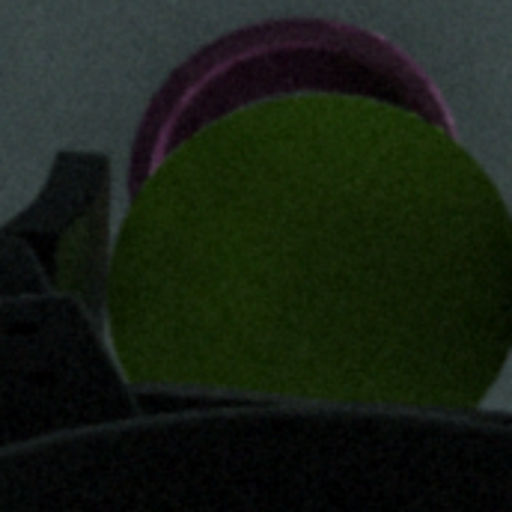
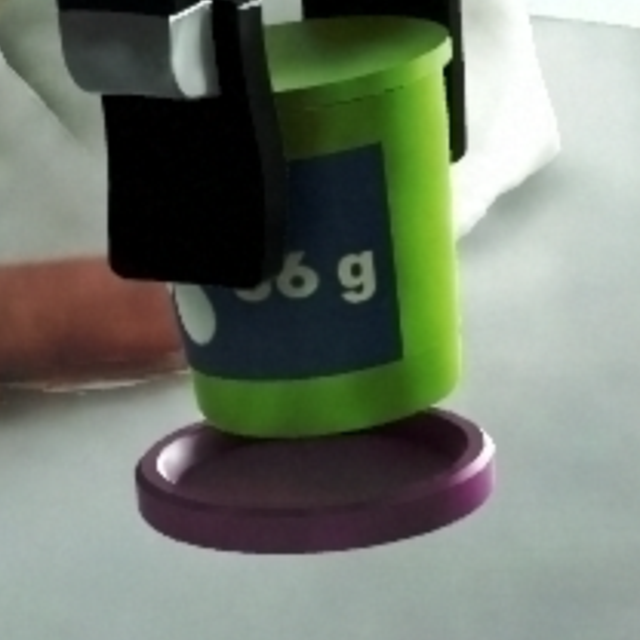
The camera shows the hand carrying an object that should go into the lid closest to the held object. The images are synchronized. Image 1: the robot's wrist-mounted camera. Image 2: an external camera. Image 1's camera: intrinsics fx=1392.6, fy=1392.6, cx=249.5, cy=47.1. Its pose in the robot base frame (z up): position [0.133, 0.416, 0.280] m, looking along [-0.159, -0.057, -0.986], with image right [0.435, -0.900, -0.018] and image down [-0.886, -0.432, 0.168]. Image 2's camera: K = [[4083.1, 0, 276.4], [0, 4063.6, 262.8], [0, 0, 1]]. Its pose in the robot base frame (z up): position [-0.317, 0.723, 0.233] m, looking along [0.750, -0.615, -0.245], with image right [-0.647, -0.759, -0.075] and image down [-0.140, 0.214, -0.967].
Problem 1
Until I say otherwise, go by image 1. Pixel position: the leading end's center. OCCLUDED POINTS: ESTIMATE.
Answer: [300, 210]
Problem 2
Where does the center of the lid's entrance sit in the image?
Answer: [294, 178]
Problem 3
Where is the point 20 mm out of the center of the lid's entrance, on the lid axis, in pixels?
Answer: [296, 216]
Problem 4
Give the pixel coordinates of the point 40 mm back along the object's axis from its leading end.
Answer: [300, 285]
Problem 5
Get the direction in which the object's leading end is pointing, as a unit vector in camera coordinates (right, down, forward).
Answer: [0.04, -0.10, 0.99]
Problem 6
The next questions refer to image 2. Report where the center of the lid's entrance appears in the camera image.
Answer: [313, 451]
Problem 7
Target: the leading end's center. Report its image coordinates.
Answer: [330, 395]
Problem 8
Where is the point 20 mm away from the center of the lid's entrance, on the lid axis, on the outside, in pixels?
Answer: [302, 307]
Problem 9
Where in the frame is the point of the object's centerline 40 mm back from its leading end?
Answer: [289, 105]
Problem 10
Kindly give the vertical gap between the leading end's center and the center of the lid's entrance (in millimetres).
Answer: 7.7 mm
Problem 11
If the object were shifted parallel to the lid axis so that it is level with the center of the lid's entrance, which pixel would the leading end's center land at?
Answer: [335, 450]
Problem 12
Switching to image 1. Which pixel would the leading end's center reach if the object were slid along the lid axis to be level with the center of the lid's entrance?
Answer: [299, 196]
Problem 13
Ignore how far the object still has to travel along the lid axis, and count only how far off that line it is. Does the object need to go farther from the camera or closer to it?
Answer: Closer to the camera, by 2.8 mm.
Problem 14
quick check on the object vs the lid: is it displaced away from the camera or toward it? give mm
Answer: away from the camera, 2.8 mm
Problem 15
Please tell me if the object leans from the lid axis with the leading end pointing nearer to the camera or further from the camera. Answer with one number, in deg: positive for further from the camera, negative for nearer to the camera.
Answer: +4
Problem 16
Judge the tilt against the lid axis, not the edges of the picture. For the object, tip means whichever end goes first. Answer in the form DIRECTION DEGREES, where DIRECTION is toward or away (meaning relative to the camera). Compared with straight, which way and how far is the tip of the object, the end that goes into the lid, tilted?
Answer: away 4
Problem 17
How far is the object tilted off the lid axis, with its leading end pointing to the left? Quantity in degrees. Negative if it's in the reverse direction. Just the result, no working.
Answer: -1
